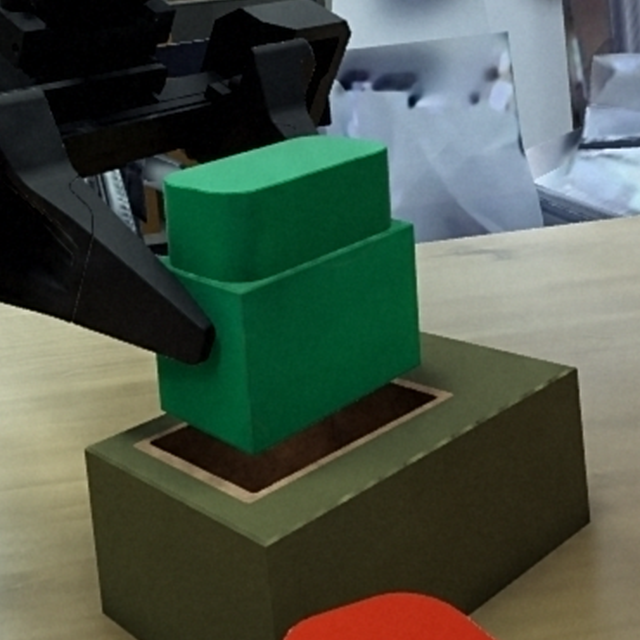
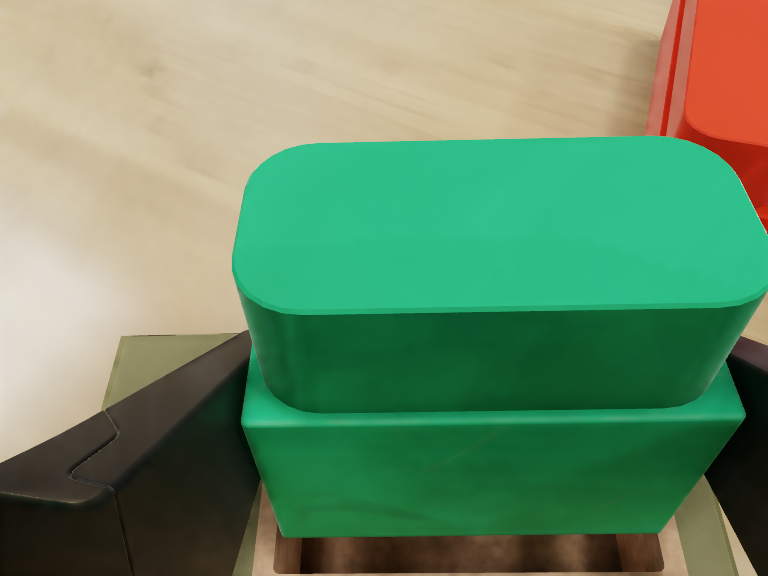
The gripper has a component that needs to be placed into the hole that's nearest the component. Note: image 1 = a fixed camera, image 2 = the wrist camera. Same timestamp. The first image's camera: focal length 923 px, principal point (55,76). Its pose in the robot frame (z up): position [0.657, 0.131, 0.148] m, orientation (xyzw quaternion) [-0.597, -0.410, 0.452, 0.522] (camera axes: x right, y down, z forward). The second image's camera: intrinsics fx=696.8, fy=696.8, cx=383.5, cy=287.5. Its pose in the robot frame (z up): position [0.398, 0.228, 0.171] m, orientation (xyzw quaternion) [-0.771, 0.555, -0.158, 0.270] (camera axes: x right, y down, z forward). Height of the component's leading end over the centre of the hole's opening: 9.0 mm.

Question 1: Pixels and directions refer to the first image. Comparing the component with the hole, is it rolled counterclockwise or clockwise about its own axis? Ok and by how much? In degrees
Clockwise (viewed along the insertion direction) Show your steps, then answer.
Across its bottom, its midline runs from (247,367) to (345,407)
Matched to the hole, that would run from (248,367) to (344,407)
So it's rolled about 1° counterclockwise
Answer: counterclockwise, 1 deg
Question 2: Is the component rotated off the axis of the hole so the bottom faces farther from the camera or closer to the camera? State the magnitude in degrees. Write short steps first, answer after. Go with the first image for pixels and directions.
Bottom at (293,386)
50 mm back along its center line: (280,193)
If it were straight, that would be at (274,191)
The difference has a component of 2.7 px closer to the camera
At about 0.78 px/mm, that's 2.7 / 0.78 = 3.5 mm
Its back end leans asin(3.5 / 50) = 4° that way, so its bottom points farther from the camera
Answer: farther, 4 deg
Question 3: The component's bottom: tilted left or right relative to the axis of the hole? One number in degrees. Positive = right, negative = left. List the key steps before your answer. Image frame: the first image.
Bottom at (293,386)
50 mm back along its center line: (280,193)
If it were straight, that would be at (274,191)
The difference has a component of 5.6 px right
At about 4.13 px/mm, that's 5.6 / 4.13 = 1.4 mm
Its back end leans asin(1.4 / 50) = 2° that way, so its bottom points left
Answer: -2
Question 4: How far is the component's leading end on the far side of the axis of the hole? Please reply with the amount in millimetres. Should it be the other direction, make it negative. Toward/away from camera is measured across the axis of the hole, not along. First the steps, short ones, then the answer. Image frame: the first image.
The first image: bottom at (293,386), hole at (296,419)
The second image: bottom at (463,449), hole at (460,472)
Let g be the gap along the axis, d the offset away from the first image's camera, and s the offset to the right in the first image
s ≈ 0.3 mm
In the first image it looks 7.9 mm out along the axis: 0.91 g + 0.41 d = 7.9
In the second image it looks 4.0 mm out along the axis: 0.37 g - 0.73 d + 0.58 s = 4.0
Solving: g = 9.0 mm, d = -0.7 mm
Answer: -0.7
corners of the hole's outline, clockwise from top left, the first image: (147,442), (327,363), (440,396), (254,494)
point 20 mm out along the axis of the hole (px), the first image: (288,342)
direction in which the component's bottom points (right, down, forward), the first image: [0.10, 0.99, 0.12]
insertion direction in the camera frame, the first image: [0.11, 0.99, 0.05]
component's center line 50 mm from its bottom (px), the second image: (489,261)
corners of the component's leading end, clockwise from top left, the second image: (295,378), (621,373), (663,533), (280,538)
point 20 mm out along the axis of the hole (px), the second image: (464,426)
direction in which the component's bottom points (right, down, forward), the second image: [0.02, 0.65, 0.76]
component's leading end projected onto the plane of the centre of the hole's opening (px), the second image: (462,468)
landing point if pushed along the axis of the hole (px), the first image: (297,420)
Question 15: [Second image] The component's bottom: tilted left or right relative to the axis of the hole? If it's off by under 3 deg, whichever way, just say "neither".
neither
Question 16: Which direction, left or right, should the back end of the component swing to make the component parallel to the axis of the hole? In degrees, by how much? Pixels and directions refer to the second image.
left, 1 deg
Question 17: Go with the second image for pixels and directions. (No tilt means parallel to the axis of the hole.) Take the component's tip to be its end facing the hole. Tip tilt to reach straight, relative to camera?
4° away from the camera.
